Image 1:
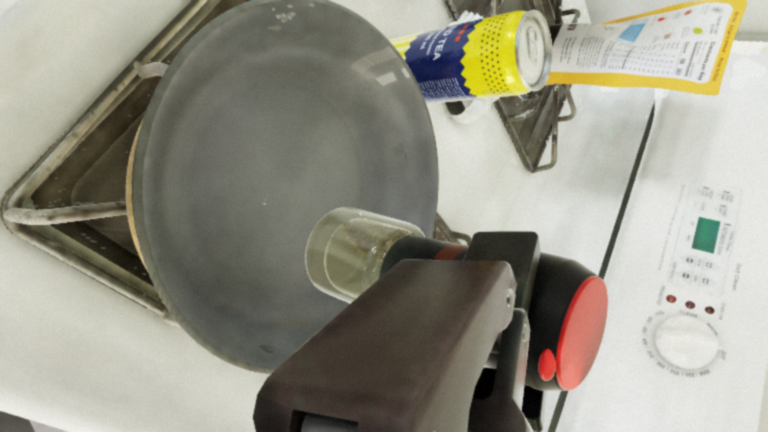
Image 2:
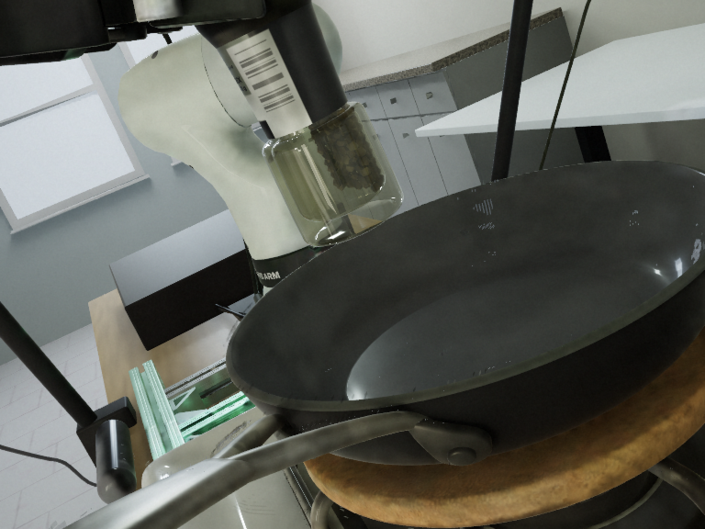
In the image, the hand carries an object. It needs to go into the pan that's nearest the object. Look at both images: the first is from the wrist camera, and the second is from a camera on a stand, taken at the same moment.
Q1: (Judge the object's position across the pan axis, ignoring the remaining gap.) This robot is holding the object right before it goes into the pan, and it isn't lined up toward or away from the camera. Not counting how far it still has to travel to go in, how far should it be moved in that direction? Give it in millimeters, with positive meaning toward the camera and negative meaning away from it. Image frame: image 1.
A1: -18 mm
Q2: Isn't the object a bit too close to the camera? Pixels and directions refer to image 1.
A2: Yes
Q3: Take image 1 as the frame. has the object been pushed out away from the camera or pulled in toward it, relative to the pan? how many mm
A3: pulled in toward the camera, 18 mm
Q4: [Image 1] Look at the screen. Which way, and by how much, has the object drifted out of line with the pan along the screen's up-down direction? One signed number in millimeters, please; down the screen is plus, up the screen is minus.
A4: +29 mm
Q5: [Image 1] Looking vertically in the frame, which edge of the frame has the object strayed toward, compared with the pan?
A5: The bottom edge
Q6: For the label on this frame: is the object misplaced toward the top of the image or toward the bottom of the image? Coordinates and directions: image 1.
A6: Bottom
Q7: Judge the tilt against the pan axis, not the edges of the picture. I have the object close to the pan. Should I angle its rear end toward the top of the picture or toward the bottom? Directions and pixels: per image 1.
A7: Top
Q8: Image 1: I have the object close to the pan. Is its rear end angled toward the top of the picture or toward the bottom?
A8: Bottom
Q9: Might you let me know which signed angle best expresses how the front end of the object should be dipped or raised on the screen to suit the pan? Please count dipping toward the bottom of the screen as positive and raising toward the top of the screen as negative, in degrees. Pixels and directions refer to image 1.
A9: +5°
